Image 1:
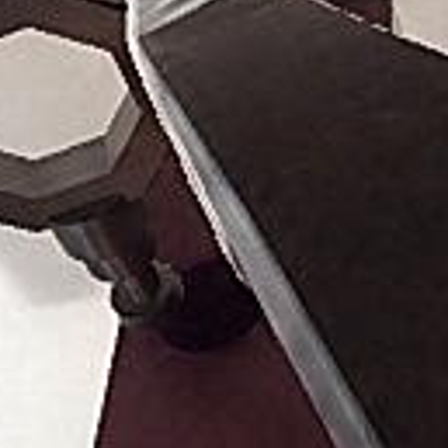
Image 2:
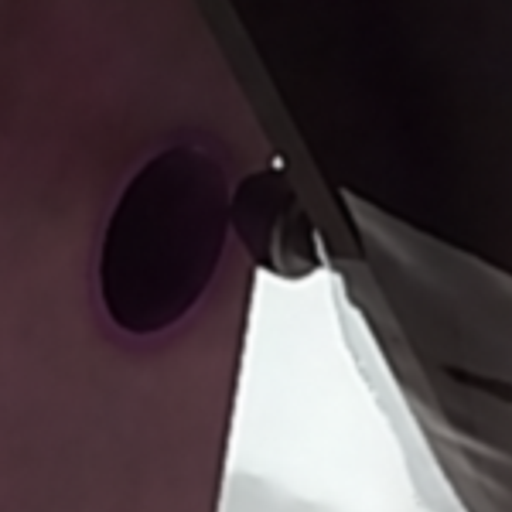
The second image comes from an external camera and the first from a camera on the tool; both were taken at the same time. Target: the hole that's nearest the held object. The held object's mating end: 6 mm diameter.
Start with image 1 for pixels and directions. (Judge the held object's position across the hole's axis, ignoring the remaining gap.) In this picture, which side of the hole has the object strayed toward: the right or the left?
It has strayed toward the left.
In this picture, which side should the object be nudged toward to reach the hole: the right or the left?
It should be nudged toward the right.
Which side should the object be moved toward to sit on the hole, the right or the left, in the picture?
right
